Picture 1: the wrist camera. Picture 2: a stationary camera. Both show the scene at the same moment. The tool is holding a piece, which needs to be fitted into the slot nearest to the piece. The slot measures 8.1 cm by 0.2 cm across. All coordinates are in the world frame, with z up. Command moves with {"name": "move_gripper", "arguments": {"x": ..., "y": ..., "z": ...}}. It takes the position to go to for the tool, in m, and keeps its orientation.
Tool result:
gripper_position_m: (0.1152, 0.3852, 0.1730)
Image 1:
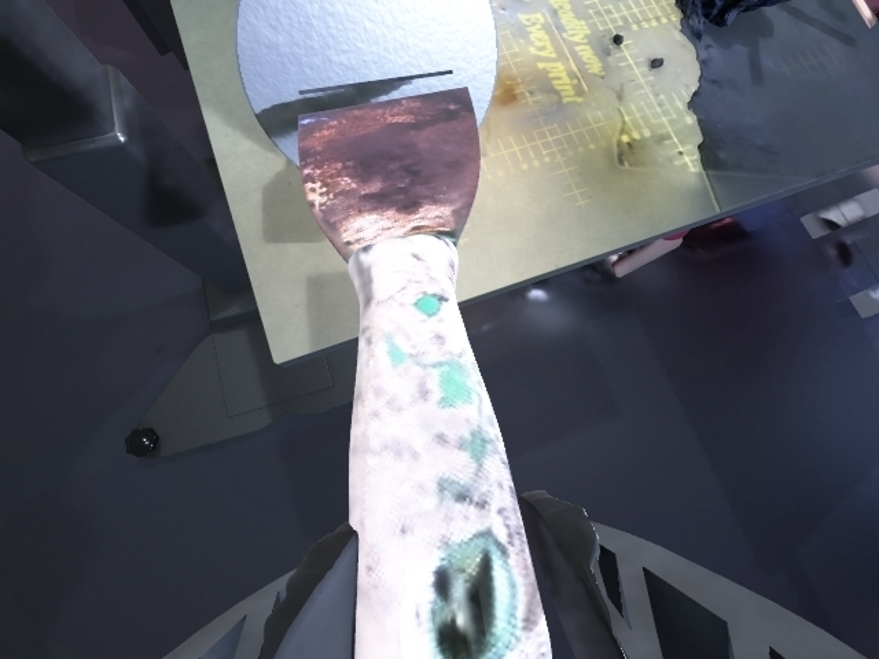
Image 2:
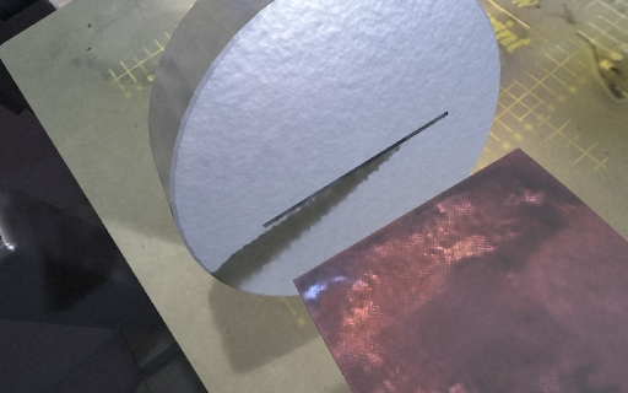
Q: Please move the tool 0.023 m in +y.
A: {"name": "move_gripper", "arguments": {"x": 0.1152, "y": 0.4082, "z": 0.1730}}
